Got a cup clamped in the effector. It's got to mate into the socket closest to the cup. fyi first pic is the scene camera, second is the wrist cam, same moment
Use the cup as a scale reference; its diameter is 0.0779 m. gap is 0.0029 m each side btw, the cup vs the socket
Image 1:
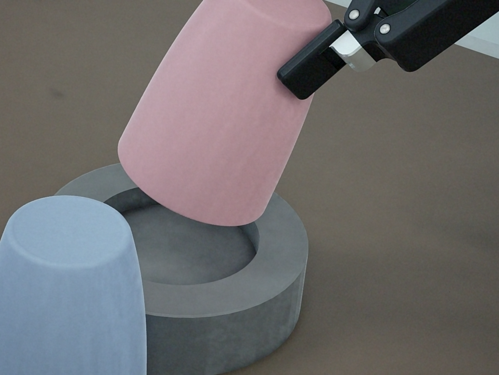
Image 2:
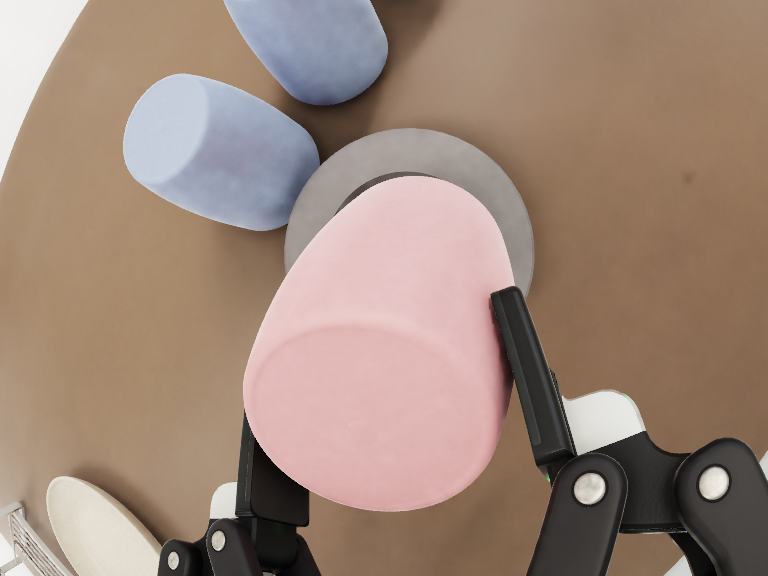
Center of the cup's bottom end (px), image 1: (192, 175)
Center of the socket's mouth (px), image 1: (174, 232)
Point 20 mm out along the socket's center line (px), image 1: (177, 199)
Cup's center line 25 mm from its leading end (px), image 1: (212, 134)
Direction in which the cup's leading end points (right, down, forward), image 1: [-0.40, 0.78, 0.49]
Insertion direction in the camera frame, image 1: [-0.10, 0.82, 0.56]
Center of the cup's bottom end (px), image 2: (416, 266)
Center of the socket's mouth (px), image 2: (404, 252)
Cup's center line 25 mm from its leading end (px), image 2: (409, 287)
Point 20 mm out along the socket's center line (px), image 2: (398, 251)
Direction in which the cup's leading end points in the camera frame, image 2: [0.17, -0.36, 0.92]
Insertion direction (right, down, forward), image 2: [0.18, -0.05, 0.98]
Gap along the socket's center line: 28.0 mm
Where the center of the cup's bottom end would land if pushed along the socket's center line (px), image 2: (421, 266)
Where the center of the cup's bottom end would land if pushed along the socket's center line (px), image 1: (187, 222)

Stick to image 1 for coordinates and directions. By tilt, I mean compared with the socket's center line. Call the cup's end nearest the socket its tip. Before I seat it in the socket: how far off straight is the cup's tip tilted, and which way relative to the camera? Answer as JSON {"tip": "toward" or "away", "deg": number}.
{"tip": "toward", "deg": 2.2}

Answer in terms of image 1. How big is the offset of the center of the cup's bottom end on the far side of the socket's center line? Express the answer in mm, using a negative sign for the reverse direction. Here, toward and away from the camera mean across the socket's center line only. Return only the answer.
9.8

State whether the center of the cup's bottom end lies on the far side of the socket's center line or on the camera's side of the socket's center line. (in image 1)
Far side

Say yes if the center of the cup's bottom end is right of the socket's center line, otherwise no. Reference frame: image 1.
Yes

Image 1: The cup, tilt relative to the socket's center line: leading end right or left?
Left
